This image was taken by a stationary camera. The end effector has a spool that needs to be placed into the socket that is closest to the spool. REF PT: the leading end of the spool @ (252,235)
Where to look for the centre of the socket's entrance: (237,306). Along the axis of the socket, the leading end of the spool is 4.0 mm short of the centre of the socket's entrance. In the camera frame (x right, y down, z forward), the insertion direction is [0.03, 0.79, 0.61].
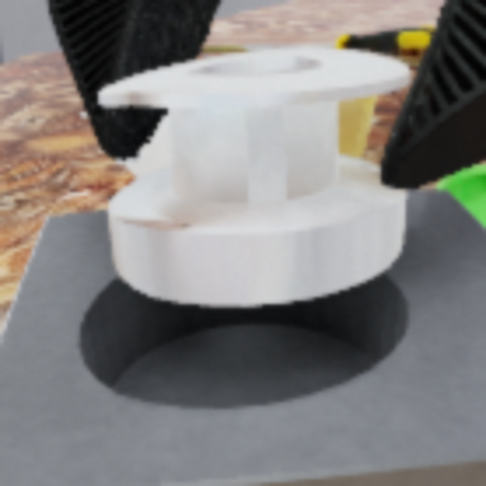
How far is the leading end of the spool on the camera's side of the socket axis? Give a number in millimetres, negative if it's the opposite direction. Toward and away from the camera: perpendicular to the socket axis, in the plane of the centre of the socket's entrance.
-19.3
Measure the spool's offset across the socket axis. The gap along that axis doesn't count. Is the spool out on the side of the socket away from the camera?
Yes
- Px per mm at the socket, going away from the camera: 3.0
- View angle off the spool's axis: 67°
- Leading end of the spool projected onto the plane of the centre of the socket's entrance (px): (253,255)
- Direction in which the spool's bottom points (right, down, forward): [0.03, 0.79, 0.61]
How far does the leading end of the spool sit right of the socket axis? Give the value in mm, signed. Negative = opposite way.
3.0
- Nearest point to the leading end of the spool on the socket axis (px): (236,284)
